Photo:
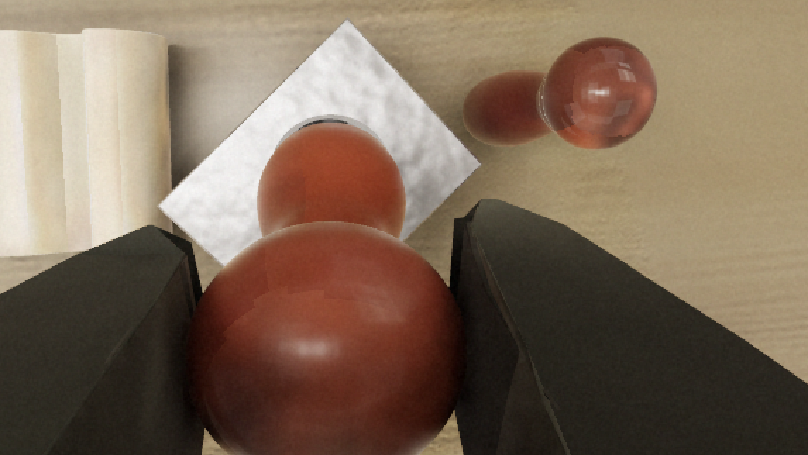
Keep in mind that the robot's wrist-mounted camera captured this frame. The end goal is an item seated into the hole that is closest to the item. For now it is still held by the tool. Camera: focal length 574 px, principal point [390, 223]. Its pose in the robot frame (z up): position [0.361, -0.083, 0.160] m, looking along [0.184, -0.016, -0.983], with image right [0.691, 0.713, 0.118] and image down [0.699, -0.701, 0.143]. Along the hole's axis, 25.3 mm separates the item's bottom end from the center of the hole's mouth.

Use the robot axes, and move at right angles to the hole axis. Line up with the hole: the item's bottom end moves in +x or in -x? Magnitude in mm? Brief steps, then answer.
Move right ≈ 0.3 mm, along [0.70, 0.72, 0.00]
Move down in the image ≈ 0.1 mm, along [0.72, -0.70, 0.00]
x: 0.3 × 0.7 + 0.1 × 0.72 = 0.3 mm
=> 0.3 mm +x
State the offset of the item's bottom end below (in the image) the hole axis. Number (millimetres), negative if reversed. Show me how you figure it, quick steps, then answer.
Leading end at [332, 185], hole at [331, 177]
Gap along the axis ≈ 25.3 mm
Pushed straight in, it lands at [330, 176]
Its miss has a component of 0.4 px up in the image
Scale that way ≈ 4.57 px/mm
Offset = 0.4 / 4.57 = 0.1 mm
=> -0.1
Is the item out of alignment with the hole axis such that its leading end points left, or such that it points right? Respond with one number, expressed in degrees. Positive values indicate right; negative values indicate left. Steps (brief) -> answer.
Leading end at [332, 185]
50 mm back along its center line: [329, 374]
If it were straight, that would be at [342, 228]
The difference has a component of 14.9 px left
At about 10.73 px/mm, that's 14.9 / 10.73 = 1.4 mm
Its rear end leans asin(1.4 / 50) = 2° that way, so its leading end points right
=> 2
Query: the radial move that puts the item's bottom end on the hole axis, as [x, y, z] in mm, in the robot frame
[0.3, 0.1, 0.0]
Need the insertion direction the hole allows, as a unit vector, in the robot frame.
[0.00, 0.00, -1.00]
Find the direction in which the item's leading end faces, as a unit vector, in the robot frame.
[-0.19, 0.22, -0.96]
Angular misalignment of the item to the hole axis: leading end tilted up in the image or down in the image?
Up
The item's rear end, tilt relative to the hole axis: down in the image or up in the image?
Down
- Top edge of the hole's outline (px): [330, 114]
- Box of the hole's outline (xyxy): [268, 114, 393, 238]
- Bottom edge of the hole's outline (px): [332, 238]
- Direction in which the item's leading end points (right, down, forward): [-0.08, -0.43, 0.90]
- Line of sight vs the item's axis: 21°
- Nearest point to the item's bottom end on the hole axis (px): [334, 186]
